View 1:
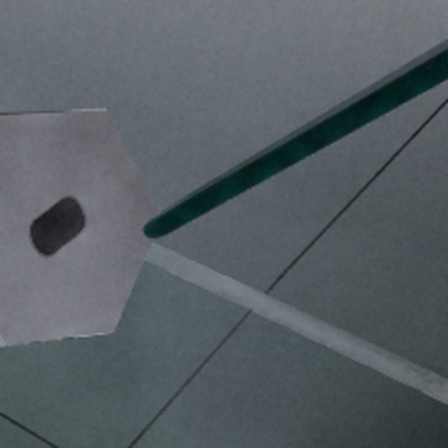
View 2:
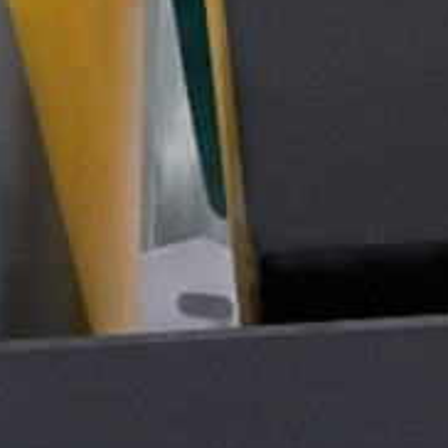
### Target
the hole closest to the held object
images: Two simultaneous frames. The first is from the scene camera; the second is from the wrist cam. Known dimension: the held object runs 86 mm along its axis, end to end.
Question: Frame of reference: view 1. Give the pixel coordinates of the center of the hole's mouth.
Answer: (57, 226)
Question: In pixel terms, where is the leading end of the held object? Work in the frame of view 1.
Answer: (149, 230)
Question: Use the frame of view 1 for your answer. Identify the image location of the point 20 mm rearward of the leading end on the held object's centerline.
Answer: (300, 143)
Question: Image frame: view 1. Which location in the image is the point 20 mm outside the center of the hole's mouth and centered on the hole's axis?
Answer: (187, 233)
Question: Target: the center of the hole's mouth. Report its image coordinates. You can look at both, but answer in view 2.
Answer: (205, 306)
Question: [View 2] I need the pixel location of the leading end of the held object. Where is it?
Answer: (223, 213)
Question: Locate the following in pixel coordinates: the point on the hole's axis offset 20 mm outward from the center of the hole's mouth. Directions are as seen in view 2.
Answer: (232, 178)
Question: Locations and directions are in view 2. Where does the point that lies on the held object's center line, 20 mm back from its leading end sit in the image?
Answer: (211, 112)
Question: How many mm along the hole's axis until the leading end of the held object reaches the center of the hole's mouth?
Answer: 15 mm
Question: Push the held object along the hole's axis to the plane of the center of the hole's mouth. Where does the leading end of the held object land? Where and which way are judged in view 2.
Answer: (204, 306)
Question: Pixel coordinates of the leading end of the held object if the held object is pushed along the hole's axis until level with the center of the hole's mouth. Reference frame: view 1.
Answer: (59, 225)
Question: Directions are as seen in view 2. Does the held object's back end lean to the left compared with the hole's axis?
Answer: Yes
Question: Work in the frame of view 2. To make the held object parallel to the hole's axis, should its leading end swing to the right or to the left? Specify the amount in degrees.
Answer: 11° left
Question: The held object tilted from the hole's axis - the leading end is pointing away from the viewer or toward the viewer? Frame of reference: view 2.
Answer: Away
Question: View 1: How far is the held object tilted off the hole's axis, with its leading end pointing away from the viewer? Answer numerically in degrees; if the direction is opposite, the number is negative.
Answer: 0
